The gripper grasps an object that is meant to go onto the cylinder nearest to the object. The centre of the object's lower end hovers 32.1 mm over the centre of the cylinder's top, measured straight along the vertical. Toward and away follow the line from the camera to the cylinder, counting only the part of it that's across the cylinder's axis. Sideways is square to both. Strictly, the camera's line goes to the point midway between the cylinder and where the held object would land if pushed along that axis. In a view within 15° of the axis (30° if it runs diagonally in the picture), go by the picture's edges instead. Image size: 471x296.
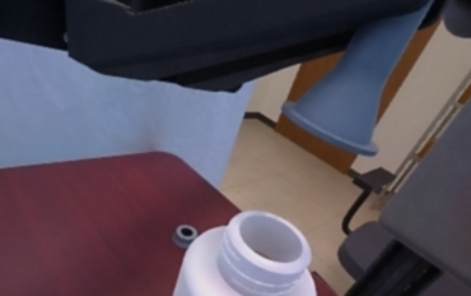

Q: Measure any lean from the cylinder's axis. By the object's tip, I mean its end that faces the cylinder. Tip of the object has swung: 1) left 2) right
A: 1
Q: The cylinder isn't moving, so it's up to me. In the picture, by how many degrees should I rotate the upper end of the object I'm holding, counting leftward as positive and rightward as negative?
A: 3°
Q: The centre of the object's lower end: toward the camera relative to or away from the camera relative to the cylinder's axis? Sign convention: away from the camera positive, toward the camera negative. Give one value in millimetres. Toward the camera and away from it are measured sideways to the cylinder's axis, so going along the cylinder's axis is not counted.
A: 0.6
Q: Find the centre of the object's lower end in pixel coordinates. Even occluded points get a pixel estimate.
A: x=327, y=129
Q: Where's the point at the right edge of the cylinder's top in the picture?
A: x=312, y=258
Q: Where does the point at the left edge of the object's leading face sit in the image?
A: x=282, y=106
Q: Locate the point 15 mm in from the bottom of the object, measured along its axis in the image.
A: x=371, y=55
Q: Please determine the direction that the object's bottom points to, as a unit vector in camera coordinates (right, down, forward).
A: [-0.35, 0.76, 0.55]
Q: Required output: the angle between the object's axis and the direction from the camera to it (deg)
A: 80°
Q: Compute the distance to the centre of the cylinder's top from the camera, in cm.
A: 8.2 cm
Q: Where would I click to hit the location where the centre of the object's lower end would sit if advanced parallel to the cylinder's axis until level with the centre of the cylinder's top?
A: x=272, y=235
